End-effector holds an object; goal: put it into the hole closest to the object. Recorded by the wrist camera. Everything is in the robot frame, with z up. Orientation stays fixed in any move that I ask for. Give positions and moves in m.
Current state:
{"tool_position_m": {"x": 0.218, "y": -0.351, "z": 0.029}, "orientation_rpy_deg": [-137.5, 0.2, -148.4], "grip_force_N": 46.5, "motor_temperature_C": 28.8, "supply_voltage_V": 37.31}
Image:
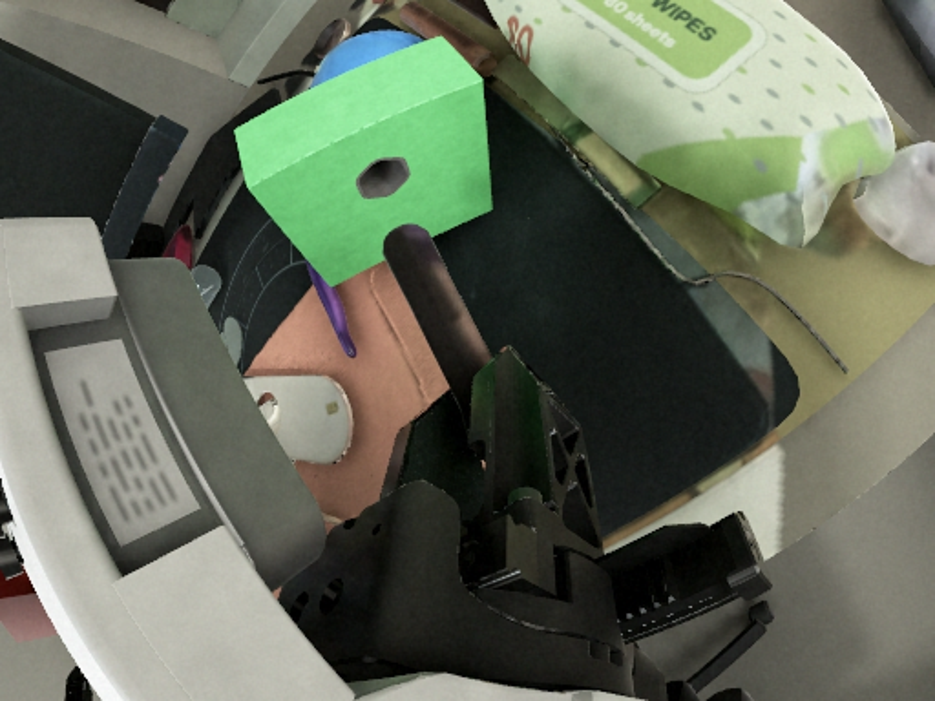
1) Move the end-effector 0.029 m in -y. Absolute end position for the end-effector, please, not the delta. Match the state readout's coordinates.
{"x": 0.218, "y": -0.380, "z": 0.029}
